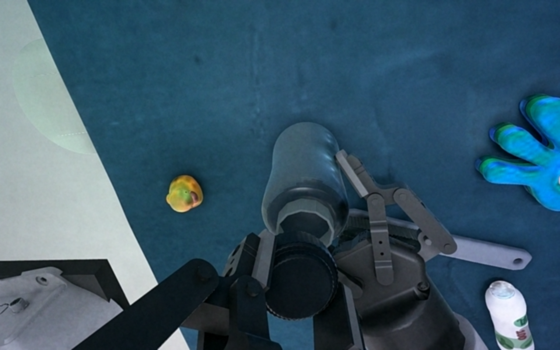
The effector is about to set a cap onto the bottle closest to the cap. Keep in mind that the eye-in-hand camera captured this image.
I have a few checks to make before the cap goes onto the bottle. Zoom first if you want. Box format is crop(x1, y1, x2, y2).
crop(190, 170, 360, 340)
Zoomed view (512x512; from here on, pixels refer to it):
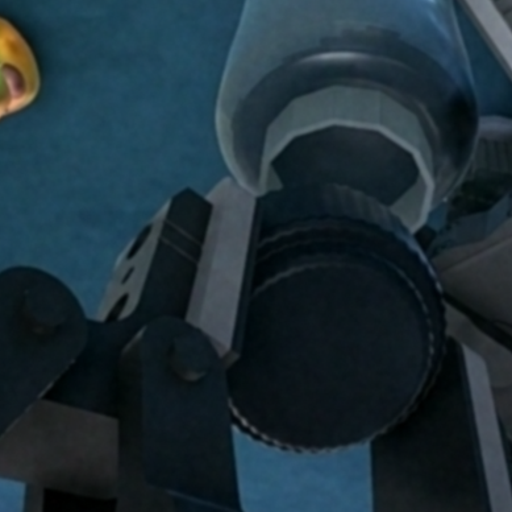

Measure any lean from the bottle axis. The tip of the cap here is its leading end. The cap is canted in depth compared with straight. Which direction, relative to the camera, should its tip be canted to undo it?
Toward the camera
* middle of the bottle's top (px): (344, 191)
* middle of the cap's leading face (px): (309, 293)
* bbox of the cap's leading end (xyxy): [190, 181, 426, 400]
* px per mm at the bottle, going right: 5.0
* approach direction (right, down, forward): [0.09, -0.47, 0.88]
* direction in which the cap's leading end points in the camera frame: [-0.08, -0.18, 0.98]
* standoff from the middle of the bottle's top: 28.6 mm
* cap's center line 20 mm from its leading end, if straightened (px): (302, 388)
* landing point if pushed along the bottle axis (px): (317, 189)
